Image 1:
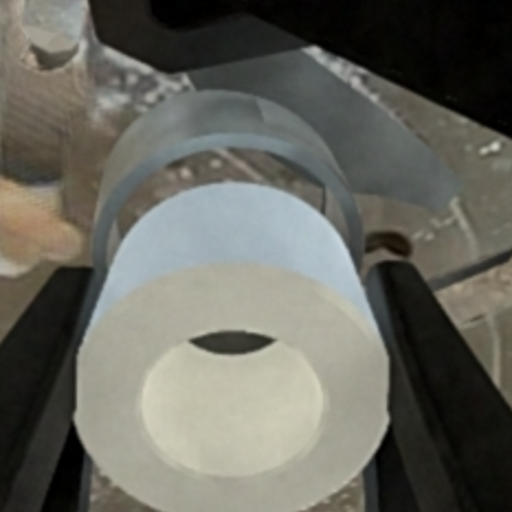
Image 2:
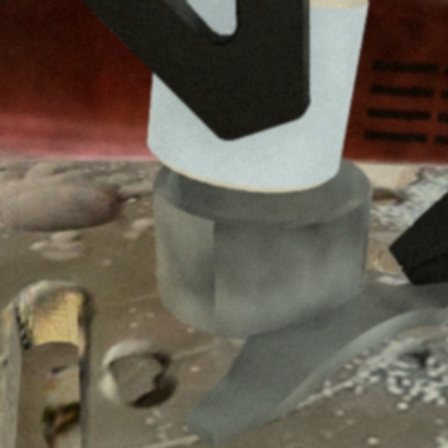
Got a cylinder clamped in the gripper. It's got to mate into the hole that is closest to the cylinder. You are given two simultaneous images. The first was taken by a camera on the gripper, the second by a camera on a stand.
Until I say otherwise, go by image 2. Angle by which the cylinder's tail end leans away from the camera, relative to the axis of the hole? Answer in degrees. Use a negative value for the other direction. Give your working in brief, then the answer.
If it were straight, the cylinder would be seen about 68° from end-on
It's seen about 71° from end-on
Its tail end leans 71 - 68 = 3° further from the camera, so its leading end points nearer to the camera
So: 3

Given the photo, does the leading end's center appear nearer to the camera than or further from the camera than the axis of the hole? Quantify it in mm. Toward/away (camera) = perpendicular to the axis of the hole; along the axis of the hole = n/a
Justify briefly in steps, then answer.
Image 2: leading end at (243, 160), hole at (263, 180)
Image 1: leading end at (232, 293), hole at (229, 259)
Let g be the gap along the axis, d the offset away from image 2's camera, and s the offset to the right in image 2
s ≈ -3.7 mm
In image 2 it looks 3.5 mm out along the axis: 0.92 g + 0.39 d = 3.5
In image 1 it looks -0.4 mm across the axis (right is positive): -1.0 d - 0.02 s = -0.4
Solving: g = 3.6 mm, d = 0.5 mm
So: 0.5 mm further

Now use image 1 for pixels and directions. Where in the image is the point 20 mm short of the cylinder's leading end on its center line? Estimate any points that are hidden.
(232, 358)

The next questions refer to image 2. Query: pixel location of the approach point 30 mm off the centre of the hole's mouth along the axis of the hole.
(266, 14)

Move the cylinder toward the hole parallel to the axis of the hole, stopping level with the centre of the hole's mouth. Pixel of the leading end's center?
(243, 178)

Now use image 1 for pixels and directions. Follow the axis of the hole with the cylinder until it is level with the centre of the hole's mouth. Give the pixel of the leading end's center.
(230, 281)
